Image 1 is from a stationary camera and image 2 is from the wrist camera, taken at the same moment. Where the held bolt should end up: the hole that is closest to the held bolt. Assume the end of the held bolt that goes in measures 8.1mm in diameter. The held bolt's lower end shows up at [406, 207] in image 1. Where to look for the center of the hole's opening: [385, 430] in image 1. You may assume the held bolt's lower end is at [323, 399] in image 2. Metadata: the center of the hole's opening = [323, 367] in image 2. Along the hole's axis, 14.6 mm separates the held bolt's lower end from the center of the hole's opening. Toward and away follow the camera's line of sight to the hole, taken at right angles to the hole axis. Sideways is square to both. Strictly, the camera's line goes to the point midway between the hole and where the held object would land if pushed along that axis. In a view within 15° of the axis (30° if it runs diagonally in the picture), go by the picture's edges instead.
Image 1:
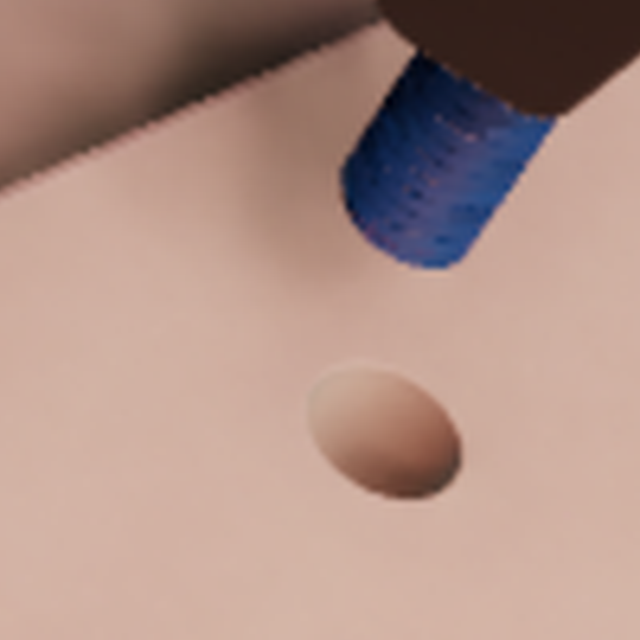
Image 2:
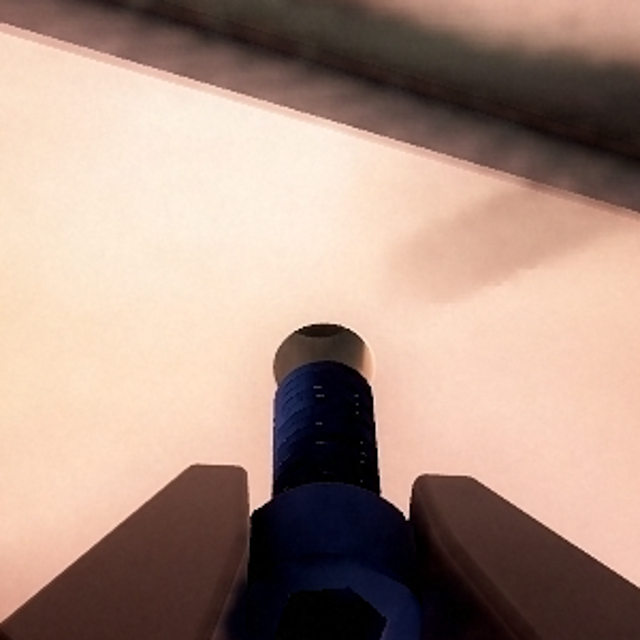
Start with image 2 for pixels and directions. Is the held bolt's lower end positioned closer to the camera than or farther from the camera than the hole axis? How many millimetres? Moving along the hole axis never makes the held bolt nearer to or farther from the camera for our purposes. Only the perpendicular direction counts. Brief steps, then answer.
Image 2: leading end at [323, 399], hole at [323, 367]
Image 1: leading end at [406, 207], hole at [385, 430]
Let g be the gap along the axis, d the offset away from image 2's camera, and s the offset to the right in image 2
s ≈ -0.2 mm
In image 2 it looks 2.5 mm out along the axis: 0.5 g + 0.87 d = 2.5
In image 1 it looks 10.4 mm out along the axis: 0.72 g + 0.7 s = 10.4
Solving: g = 14.6 mm, d = -5.5 mm
Answer: closer, 5.5 mm
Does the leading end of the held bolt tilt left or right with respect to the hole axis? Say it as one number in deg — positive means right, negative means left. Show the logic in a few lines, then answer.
Leading end at [323, 399]
20 mm back along its center line: [327, 551]
If it were straight, that would be at [331, 546]
The difference has a component of 4.0 px left
At about 14.29 px/mm, that's 4.0 / 14.29 = 0.3 mm
Its back end leans asin(0.3 / 20) = 1° that way, so its leading end points right
Answer: +1
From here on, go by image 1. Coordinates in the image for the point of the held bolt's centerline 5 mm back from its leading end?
[445, 148]
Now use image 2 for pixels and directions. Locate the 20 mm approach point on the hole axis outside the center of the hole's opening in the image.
[330, 492]
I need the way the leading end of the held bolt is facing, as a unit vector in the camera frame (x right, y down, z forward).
[0.03, -0.46, 0.89]
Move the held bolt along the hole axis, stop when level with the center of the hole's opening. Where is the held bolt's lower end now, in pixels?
[318, 315]
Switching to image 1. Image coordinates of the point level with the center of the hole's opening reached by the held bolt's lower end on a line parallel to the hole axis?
[300, 378]
